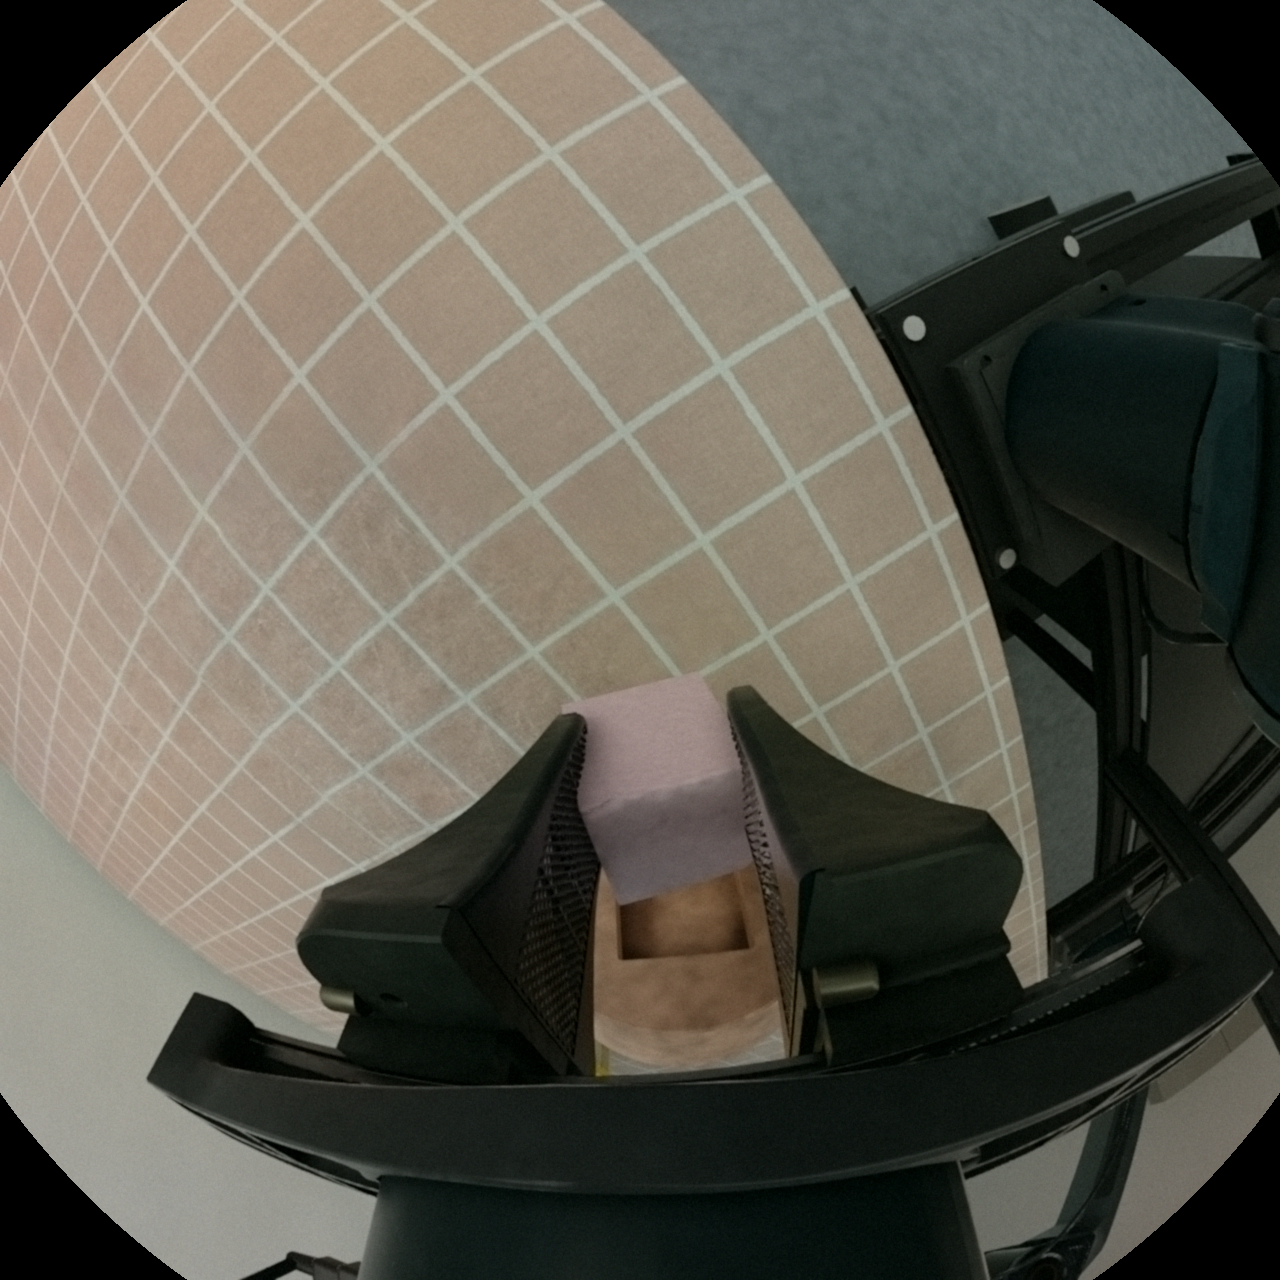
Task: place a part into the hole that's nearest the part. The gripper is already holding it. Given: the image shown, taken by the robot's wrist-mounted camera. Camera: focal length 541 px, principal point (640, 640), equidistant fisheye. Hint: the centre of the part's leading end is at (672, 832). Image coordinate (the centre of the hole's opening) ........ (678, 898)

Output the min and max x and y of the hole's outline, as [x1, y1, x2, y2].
[612, 841, 755, 960]

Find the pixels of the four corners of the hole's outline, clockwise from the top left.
(613, 852), (735, 841), (755, 947), (612, 960)

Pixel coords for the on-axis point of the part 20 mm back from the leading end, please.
(657, 772)

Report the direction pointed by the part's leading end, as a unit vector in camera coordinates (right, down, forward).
[0.20, 0.87, 0.45]

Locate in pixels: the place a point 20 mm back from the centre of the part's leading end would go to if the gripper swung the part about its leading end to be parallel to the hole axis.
(666, 772)

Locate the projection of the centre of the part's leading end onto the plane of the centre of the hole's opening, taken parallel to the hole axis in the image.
(678, 898)

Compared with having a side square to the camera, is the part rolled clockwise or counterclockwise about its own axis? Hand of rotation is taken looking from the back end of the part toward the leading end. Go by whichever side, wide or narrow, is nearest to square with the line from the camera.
Counterclockwise

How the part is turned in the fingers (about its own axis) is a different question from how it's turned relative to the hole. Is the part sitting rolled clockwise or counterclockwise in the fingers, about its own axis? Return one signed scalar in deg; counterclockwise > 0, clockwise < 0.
11.2

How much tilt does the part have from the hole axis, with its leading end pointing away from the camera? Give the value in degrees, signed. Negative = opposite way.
-1.1

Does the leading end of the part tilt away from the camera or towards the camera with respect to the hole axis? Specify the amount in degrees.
1.1 deg towards

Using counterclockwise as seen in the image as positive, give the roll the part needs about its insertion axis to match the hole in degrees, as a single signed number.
-10.0

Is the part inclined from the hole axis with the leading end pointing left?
No
